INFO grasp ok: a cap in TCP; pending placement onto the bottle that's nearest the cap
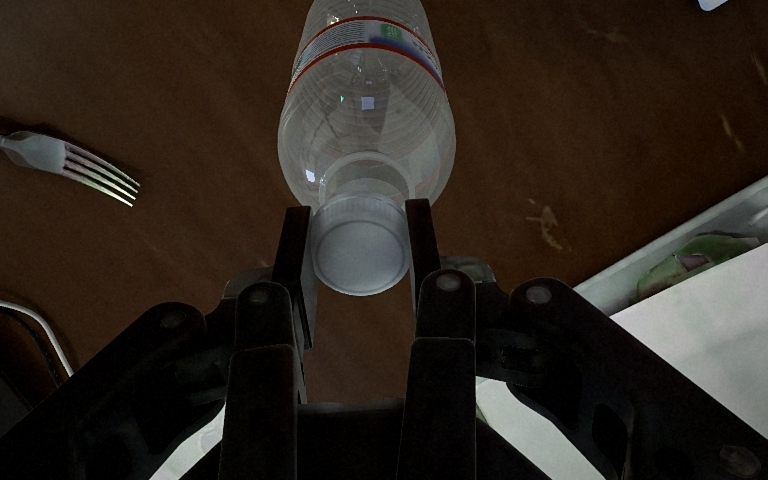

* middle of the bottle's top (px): (367, 215)
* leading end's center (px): (360, 234)
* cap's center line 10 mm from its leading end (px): (360, 254)
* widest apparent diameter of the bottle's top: 85 px
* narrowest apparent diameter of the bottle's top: 71 px
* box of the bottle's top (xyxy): [324, 177, 409, 249]
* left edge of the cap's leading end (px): (310, 233)
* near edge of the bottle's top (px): (367, 177)
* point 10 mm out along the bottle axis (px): (367, 233)
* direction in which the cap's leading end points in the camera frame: [-0.02, -0.56, 0.83]
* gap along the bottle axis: 7.1 mm
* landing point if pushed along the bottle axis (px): (361, 220)
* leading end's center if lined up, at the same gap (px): (367, 228)
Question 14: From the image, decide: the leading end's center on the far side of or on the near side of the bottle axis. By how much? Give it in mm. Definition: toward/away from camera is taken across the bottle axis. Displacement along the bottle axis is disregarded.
far side, 2.0 mm
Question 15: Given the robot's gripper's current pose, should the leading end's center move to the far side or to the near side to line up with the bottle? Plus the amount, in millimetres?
near side, 2.0 mm
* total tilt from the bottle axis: 0°
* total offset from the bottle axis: 2.7 mm
